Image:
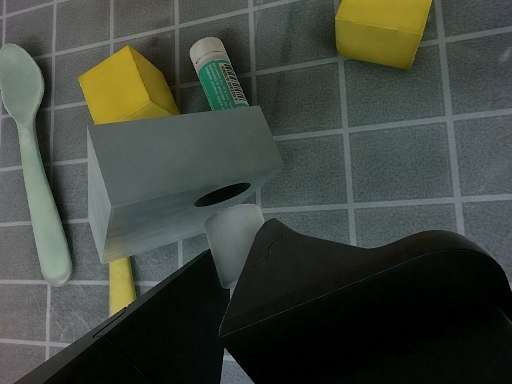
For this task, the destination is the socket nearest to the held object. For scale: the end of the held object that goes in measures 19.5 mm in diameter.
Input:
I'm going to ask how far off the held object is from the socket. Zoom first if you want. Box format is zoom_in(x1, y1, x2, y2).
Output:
zoom_in(160, 160, 310, 310)
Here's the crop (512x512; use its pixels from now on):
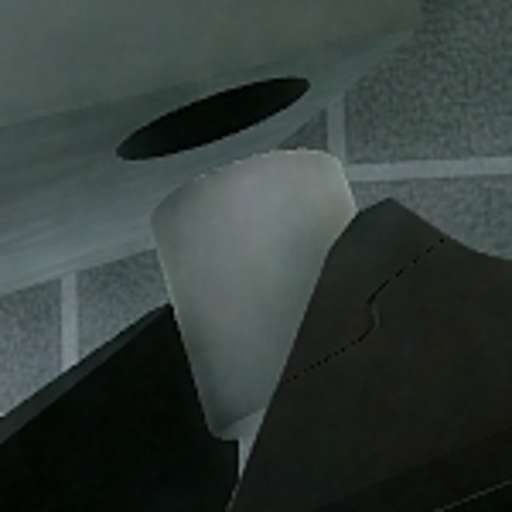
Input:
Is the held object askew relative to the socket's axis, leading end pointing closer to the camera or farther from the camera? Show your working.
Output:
If it were straight, the held object would be seen about 82° from end-on
It's seen about 71° from end-on
Its back end leans 82 - 71 = 11° closer to the camera, so its leading end points farther from the camera
Answer: Farther
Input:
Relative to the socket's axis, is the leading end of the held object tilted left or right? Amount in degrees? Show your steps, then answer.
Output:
Leading end at (245, 194)
10 mm back along its center line: (275, 291)
If it were straight, that would be at (281, 292)
The difference has a component of 5.5 px left
At about 10.65 px/mm, that's 5.5 / 10.65 = 0.5 mm
Its back end leans asin(0.5 / 10) = 3° that way, so its leading end points right
Answer: 3° right
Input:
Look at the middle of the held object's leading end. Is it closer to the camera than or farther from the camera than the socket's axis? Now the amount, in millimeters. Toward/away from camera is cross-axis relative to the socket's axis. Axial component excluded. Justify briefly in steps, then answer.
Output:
Leading end at (245, 194), socket at (214, 120)
Gap along the axis ≈ 9.0 mm
Pushed straight in, it lands at (214, 109)
Its miss has a component of 9.8 px closer to the camera
Scale that way ≈ 2.18 px/mm
Offset = 9.8 / 2.18 = 4.5 mm
Answer: 4.5 mm closer
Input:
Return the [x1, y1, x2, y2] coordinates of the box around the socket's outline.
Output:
[116, 77, 310, 159]
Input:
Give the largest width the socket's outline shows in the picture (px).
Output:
206
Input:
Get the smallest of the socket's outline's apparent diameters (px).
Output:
44
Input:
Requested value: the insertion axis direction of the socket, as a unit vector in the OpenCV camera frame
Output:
[-0.36, -0.91, 0.19]
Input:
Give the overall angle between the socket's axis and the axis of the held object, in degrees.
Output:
11
